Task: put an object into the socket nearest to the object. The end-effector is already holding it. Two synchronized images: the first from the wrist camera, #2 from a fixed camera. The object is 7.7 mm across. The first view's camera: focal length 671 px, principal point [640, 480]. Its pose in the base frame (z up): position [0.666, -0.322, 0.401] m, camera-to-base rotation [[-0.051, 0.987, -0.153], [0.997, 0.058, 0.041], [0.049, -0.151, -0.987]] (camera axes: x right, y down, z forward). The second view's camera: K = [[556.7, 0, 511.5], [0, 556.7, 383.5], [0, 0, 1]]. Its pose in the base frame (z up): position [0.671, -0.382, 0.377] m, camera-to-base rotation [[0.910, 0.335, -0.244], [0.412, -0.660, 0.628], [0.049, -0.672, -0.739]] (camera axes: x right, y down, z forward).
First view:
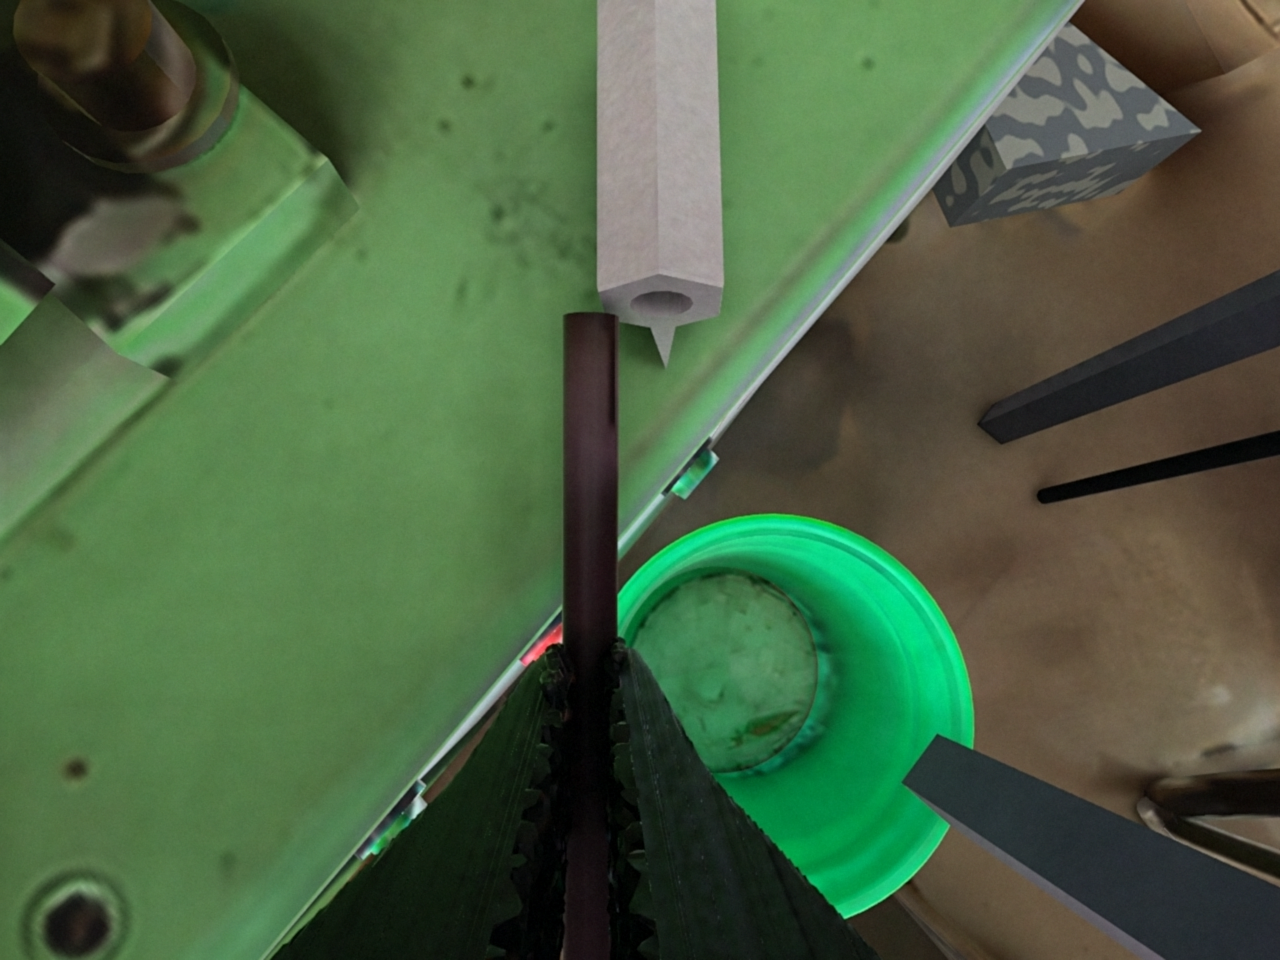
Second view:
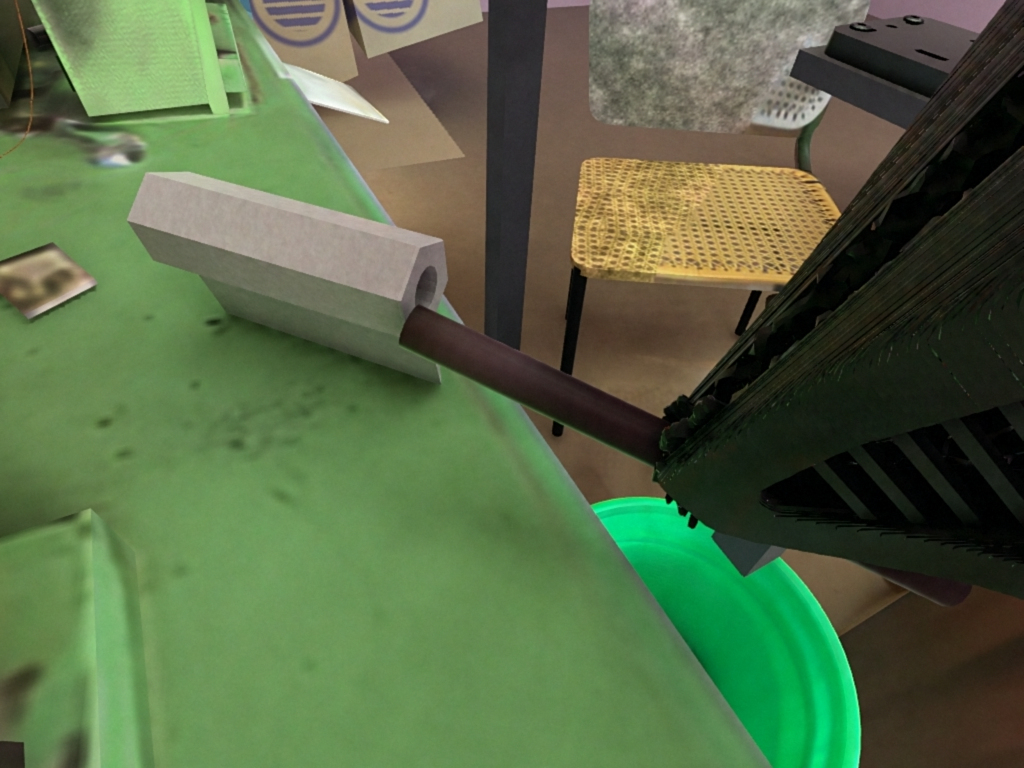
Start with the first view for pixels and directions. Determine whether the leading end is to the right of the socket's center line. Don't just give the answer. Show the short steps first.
Leading end at [590, 316], socket at [661, 304]
Gap along the axis ≈ 1.9 mm
Pushed straight in, it lands at [590, 303]
Its miss has a component of 70.7 px left
Scale that way ≈ 7.41 px/mm
Offset = 70.7 / 7.41 = 9.5 mm
So: No

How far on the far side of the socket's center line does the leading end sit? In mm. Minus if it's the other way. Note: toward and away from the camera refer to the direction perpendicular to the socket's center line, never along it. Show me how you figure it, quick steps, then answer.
The first view: leading end at [590, 316], socket at [661, 304]
The second view: leading end at [410, 325], socket at [426, 289]
Let g be the gap along the axis, d the offset away from the first view's camera, and s the offset to the right in the first view
s ≈ -9.5 mm
In the first view it looks 1.4 mm out along the axis: 0.92 g + 0.39 d + 0.02 s = 1.4
In the second view it looks 6.3 mm across the axis (down is positive): 0.72 d - 0.69 s = 6.3
Solving: g = 1.9 mm, d = -0.4 mm
So: -0.4

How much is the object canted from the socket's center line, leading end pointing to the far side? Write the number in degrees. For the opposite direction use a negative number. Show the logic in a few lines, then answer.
If it were straight, the object would be seen about 68° from end-on
It's seen about 80° from end-on
Its tail end leans 80 - 68 = 12° to the far side, so its leading end points to the near side
So: -12

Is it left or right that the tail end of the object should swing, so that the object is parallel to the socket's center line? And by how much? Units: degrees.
Right, 1 degree

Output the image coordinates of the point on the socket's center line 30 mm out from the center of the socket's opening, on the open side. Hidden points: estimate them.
[664, 525]

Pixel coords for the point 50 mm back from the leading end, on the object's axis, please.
[589, 682]

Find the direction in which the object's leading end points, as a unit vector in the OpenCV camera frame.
[0.01, -1.00, -0.06]

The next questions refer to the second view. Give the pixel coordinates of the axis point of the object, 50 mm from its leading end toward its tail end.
[692, 459]

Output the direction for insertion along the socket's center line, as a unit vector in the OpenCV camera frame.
[-0.93, -0.29, 0.21]

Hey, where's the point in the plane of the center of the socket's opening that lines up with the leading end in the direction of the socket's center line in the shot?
[399, 322]

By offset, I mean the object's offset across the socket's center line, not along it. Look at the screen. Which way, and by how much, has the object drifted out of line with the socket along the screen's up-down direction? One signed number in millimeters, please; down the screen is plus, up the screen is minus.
+6.6 mm

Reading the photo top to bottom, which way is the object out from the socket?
Toward the bottom

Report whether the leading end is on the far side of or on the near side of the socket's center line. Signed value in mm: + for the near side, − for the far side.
6.9

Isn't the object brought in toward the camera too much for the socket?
Yes
